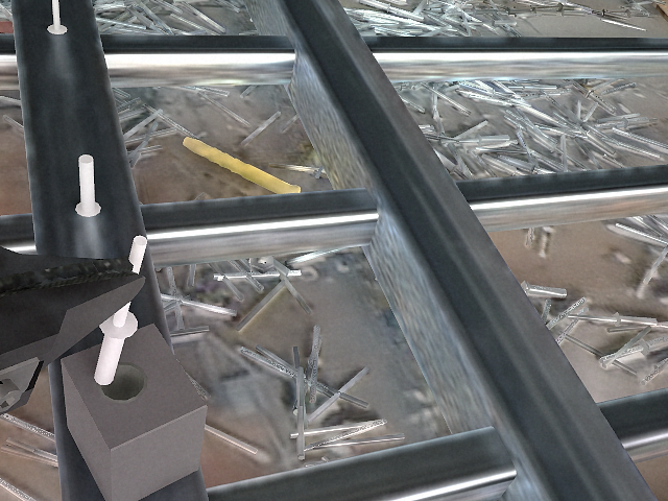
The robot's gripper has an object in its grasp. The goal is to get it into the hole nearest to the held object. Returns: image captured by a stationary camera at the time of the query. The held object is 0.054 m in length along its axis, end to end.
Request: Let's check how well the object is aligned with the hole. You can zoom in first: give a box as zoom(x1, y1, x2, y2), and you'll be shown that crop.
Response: zoom(10, 290, 150, 430)
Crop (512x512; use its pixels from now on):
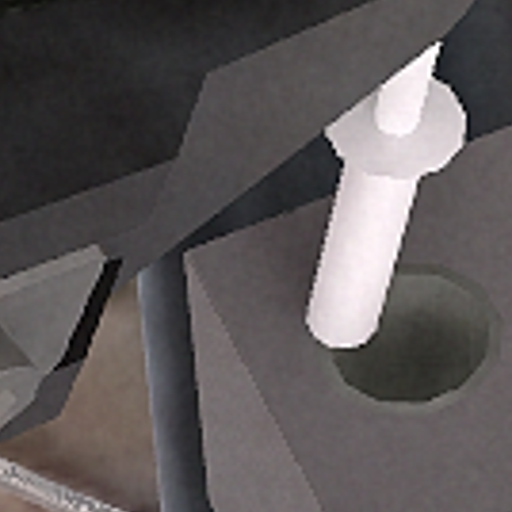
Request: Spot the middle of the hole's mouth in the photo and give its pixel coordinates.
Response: [409, 337]
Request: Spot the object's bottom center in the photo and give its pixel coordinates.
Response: [342, 318]
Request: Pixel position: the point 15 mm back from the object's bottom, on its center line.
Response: [373, 199]
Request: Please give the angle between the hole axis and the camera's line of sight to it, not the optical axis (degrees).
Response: 33.7°
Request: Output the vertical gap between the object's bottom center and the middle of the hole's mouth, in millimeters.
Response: 1.6 mm
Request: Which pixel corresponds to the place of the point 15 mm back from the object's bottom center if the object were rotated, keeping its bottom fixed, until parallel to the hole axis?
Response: [338, 191]
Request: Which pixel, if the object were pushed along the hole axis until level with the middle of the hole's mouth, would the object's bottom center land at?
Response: [342, 331]
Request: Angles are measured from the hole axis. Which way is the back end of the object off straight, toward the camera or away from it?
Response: Toward the camera, by 2.7°.
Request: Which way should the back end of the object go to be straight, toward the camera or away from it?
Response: Away from the camera, by 2.7°.
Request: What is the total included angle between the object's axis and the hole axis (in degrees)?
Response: 9.2°
